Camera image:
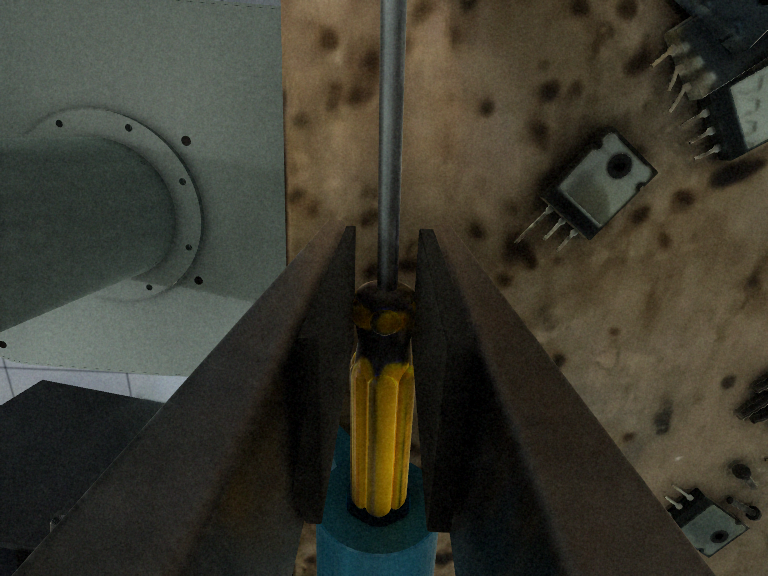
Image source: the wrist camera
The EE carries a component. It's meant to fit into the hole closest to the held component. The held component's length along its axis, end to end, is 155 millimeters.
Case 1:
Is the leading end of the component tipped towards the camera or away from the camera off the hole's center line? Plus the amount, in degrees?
away, 6.8°
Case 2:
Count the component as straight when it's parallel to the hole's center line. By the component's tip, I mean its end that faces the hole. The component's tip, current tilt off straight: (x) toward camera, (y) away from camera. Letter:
y
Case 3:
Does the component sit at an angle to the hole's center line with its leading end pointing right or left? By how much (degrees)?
right, 0.5°
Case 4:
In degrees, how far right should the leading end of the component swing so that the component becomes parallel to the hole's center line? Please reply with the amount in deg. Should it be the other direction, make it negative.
-0.5
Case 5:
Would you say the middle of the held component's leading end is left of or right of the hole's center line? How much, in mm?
0.0 mm
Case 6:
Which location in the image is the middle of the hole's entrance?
(378, 497)
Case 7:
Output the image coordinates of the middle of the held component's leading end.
(378, 494)
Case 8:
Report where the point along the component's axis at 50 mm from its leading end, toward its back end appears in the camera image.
(382, 355)
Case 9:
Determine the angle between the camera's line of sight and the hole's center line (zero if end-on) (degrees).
44.4°
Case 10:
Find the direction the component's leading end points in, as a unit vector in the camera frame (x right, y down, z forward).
[-0.03, 0.90, 0.43]
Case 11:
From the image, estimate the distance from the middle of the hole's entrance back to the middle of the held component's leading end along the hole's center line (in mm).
0.9 mm
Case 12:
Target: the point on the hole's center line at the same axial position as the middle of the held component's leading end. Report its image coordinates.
(378, 494)
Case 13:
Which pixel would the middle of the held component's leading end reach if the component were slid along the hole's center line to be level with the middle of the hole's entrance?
(378, 496)
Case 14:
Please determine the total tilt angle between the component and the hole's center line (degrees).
6.9°
